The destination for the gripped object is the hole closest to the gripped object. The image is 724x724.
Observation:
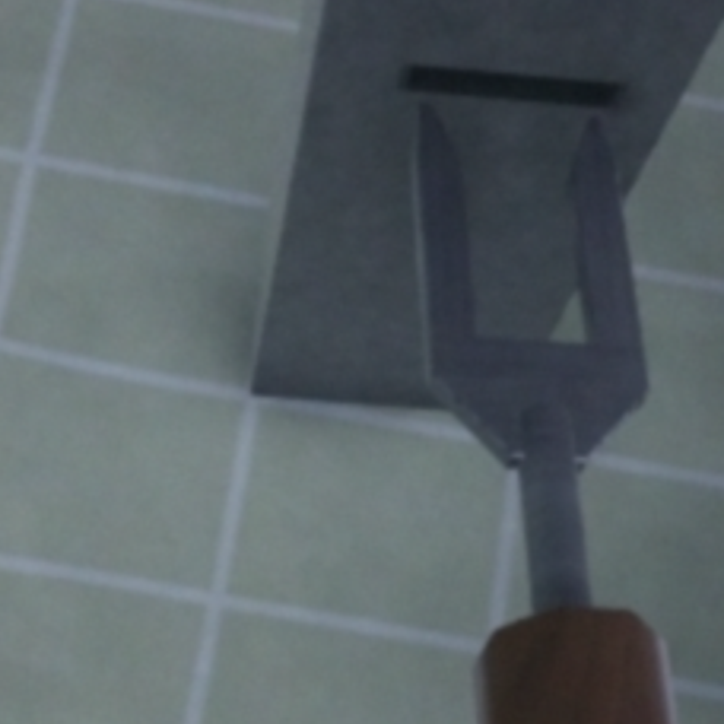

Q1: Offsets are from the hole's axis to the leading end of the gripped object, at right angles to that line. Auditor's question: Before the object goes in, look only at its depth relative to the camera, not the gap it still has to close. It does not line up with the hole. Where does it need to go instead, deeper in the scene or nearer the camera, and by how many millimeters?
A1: Deeper in the scene, 2 mm

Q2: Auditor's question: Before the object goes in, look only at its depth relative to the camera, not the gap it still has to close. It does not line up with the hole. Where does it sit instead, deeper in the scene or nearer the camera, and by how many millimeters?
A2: Nearer the camera, 2 mm

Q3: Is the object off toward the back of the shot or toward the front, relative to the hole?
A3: Toward the front

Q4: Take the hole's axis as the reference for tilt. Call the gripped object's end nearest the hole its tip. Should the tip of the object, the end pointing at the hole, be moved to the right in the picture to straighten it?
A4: Yes

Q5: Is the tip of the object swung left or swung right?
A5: It's swung left.

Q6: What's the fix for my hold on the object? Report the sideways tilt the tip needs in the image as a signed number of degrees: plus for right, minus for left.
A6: 4°

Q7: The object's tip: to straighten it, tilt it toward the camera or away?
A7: Toward, by 9°.

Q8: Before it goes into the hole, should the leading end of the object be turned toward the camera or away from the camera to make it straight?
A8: toward

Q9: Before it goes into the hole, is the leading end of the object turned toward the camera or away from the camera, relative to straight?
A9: away
